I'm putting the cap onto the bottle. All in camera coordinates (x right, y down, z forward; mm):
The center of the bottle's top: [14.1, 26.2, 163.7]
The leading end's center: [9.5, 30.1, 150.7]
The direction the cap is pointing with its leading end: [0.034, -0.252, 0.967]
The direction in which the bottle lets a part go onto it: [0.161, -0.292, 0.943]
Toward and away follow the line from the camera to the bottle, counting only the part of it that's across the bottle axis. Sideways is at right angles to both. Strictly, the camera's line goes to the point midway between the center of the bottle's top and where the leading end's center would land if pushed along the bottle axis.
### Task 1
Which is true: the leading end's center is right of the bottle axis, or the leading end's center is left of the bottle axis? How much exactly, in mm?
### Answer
2.3 mm left

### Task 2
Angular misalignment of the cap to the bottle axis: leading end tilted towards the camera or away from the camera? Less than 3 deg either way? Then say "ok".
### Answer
Away

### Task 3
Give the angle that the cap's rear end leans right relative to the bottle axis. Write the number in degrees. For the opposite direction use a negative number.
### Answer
7
